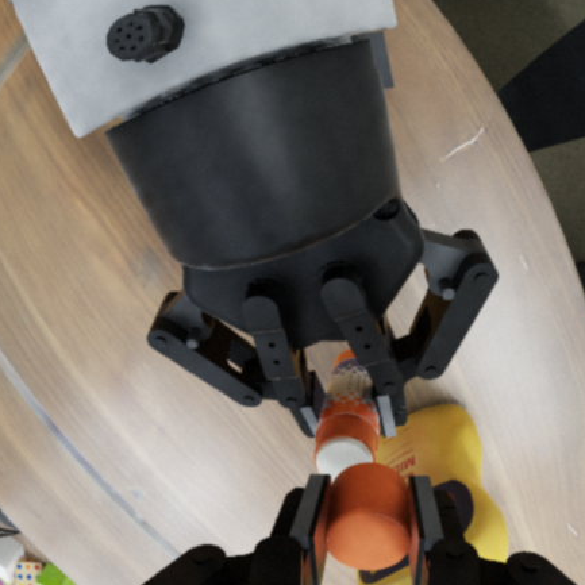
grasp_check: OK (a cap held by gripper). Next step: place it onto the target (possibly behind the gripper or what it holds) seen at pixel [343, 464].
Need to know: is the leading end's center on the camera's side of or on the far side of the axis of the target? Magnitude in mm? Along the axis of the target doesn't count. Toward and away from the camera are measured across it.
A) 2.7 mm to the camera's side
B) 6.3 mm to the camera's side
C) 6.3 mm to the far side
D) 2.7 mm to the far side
A
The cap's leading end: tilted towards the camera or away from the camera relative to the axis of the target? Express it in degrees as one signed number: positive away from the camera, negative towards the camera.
3
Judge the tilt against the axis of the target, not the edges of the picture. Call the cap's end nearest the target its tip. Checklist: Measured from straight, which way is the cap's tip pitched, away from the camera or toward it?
The tip is pitched 3° away from the camera.
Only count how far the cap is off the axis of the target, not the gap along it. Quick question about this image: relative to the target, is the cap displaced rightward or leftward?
It's displaced rightward.
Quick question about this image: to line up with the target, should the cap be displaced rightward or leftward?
It should be displaced leftward.
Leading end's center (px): (369, 494)
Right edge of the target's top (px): (372, 467)
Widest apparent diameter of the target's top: 57 px
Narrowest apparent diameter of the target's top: 45 px
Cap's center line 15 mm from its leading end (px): (368, 522)
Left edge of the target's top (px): (315, 461)
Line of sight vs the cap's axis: 38 degrees
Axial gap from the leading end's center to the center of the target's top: 19.5 mm
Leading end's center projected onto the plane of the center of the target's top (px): (371, 461)
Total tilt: 3 degrees
